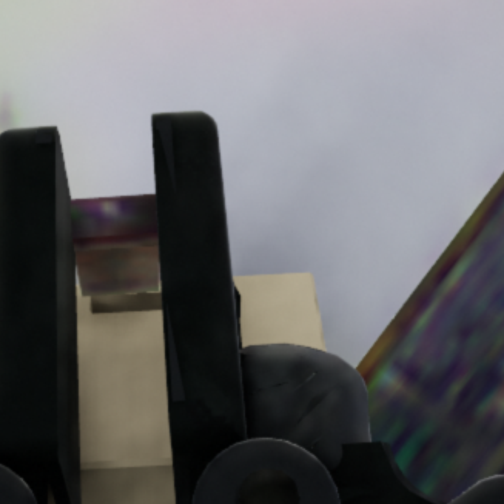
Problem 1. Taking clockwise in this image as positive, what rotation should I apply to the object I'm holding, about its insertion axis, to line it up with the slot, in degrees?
+3°

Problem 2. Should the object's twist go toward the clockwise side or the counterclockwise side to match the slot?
clockwise

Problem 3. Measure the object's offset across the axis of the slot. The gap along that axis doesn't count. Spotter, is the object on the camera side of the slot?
Yes

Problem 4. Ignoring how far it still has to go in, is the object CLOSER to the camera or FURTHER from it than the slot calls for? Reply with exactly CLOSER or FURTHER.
CLOSER

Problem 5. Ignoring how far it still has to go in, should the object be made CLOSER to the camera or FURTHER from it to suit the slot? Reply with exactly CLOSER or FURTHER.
FURTHER

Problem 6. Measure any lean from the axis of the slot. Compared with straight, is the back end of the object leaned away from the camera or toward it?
Toward the camera

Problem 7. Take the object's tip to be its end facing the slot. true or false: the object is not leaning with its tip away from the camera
false

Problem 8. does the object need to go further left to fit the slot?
no

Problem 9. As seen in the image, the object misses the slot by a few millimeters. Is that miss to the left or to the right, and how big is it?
To the left, 1.7 mm
